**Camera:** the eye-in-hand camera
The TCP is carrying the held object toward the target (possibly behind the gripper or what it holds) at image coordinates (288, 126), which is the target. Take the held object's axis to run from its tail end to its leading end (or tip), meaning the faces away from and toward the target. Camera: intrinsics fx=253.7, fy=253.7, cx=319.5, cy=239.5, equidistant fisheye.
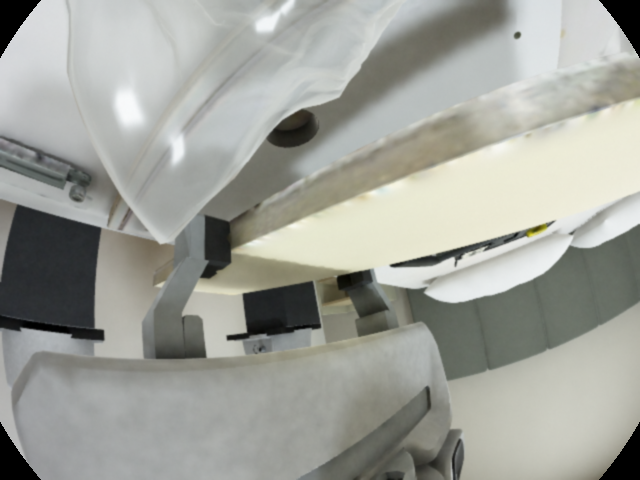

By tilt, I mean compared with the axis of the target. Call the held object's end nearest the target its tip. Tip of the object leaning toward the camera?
Yes
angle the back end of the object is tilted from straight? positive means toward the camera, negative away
-2°
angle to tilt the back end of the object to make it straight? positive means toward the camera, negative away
+2°
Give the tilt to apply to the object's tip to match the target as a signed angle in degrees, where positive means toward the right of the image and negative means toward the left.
-7°
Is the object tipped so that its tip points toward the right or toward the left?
Its tip points toward the right.
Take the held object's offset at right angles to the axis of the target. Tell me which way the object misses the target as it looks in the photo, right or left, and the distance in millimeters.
Right, 14.1 millimeters
